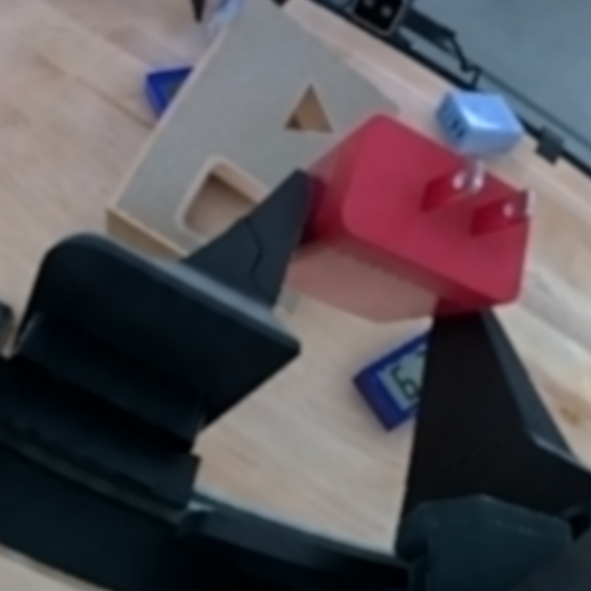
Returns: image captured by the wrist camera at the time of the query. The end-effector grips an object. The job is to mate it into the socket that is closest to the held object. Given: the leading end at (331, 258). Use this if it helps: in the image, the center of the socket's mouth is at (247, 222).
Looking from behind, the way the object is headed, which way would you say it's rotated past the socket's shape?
Counterclockwise.
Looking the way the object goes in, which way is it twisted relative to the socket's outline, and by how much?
Counterclockwise, 7°
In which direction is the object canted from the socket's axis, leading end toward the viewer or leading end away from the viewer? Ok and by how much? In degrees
away, 5°
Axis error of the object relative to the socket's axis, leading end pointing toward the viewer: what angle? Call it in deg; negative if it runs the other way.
-5
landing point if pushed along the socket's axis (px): (253, 245)
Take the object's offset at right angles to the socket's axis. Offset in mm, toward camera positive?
-4 mm
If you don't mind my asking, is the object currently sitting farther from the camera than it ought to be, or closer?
farther
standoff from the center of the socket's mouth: 61 mm
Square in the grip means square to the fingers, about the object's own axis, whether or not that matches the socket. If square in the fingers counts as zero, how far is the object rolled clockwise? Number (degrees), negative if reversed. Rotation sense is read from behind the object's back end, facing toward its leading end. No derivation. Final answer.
-7
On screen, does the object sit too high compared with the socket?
No
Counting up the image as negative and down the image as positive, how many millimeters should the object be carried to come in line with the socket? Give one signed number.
-9 mm
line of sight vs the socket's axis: 21°
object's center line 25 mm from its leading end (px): (375, 241)
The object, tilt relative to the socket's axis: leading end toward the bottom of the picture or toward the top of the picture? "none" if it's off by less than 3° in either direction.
down
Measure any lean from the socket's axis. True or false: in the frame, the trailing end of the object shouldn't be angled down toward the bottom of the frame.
False
